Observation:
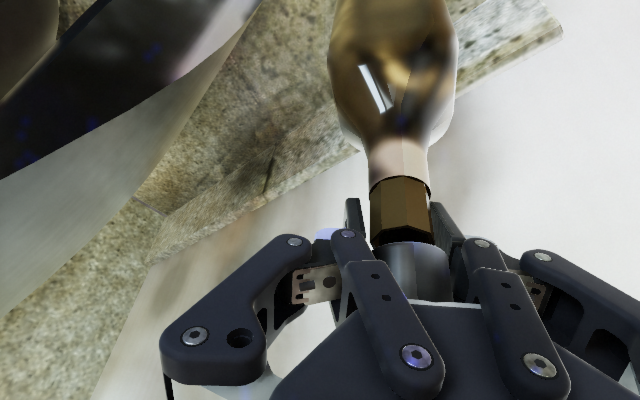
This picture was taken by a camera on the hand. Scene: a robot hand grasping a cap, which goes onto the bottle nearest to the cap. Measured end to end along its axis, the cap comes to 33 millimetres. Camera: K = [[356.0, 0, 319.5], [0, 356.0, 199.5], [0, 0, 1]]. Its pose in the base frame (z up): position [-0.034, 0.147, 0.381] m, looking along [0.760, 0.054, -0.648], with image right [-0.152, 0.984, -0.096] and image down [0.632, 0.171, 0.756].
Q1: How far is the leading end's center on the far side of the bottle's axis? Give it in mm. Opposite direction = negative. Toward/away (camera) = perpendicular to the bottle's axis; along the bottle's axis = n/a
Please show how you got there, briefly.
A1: Leading end at (405, 257), bottle at (402, 244)
Gap along the axis ≈ 5.5 mm
Pushed straight on, it lands at (404, 245)
Its miss has a component of 0.6 px to the far side
Scale that way ≈ 1.41 px/mm
Offset = 0.6 / 1.41 = 0.4 mm
Answer: 0.4
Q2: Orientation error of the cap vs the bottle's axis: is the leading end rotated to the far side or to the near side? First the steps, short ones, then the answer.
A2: If it were straight, the cap would be seen about 58° from end-on
It's seen about 67° from end-on
Its tail end leans 67 - 58 = 9° to the far side, so its leading end points to the near side
Answer: Near side
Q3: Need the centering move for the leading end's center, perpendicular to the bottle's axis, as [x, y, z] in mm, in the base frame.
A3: [-0.1, -1.0, 0.0]
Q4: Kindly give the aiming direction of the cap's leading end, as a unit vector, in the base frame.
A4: [-0.14, -0.05, -0.99]
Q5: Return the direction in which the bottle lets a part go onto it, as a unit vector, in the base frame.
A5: [0.00, 0.00, -1.00]
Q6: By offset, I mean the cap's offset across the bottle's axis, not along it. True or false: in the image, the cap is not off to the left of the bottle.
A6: True
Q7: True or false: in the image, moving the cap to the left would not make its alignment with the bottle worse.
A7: True
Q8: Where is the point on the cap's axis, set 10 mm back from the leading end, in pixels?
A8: (407, 282)
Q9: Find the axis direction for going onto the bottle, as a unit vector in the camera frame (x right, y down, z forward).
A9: [0.10, -0.76, 0.65]
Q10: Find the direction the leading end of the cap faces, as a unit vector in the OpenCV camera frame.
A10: [0.07, -0.85, 0.53]
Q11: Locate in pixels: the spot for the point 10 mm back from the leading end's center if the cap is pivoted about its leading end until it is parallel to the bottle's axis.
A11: (407, 280)
